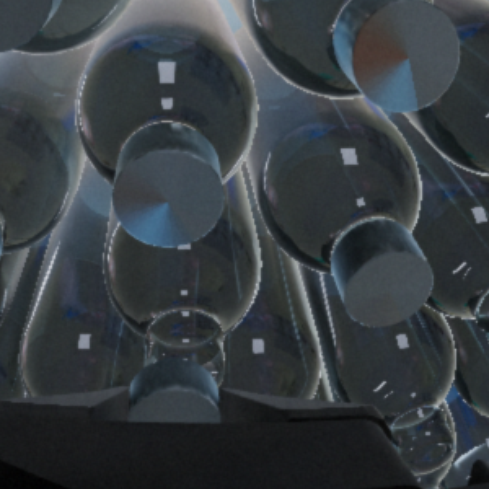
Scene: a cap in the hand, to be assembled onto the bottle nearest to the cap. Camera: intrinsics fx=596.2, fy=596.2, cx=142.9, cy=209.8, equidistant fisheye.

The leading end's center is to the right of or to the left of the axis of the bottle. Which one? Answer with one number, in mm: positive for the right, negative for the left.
-4

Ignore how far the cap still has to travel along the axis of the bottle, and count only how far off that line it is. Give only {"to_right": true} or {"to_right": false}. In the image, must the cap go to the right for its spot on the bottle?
{"to_right": true}

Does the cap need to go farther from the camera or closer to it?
Closer to the camera, by 4 mm.

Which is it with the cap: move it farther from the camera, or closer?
Move it closer to the camera, 4 mm.

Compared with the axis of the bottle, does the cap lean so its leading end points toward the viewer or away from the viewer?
away
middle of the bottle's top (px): [185, 375]
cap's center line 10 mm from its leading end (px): [173, 414]
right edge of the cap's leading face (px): [217, 394]
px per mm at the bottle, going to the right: 3.2
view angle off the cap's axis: 35°
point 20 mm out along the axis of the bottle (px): [186, 424]
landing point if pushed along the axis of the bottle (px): [173, 384]
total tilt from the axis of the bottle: 14°
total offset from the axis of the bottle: 6 mm
